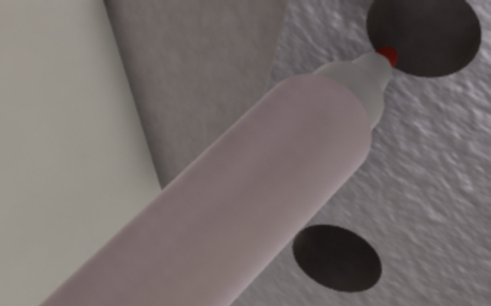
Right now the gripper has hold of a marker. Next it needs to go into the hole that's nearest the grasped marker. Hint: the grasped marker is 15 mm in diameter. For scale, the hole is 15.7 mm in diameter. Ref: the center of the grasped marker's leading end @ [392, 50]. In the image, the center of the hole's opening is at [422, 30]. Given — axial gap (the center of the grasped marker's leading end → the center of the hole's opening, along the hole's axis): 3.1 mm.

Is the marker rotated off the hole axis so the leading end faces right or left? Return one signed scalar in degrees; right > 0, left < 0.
+8

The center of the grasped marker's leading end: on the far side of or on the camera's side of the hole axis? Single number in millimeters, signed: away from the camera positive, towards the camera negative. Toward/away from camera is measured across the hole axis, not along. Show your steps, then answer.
Leading end at [392, 50], hole at [422, 30]
Gap along the axis ≈ 3.1 mm
Pushed straight in, it lands at [400, 38]
Its miss has a component of 16.3 px away from the camera
Scale that way ≈ 6.0 px/mm
Offset = 16.3 / 6.0 = 2.7 mm
Final answer: +2.7

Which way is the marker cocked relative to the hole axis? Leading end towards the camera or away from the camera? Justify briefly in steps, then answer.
If it were straight, the marker would be seen about 40° from end-on
It's seen about 33° from end-on
Its rear end leans 40 - 33 = 7° towards the camera, so its leading end points away from the camera
Final answer: Away

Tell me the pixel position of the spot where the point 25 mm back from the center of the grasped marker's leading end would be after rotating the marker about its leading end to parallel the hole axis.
[323, 164]
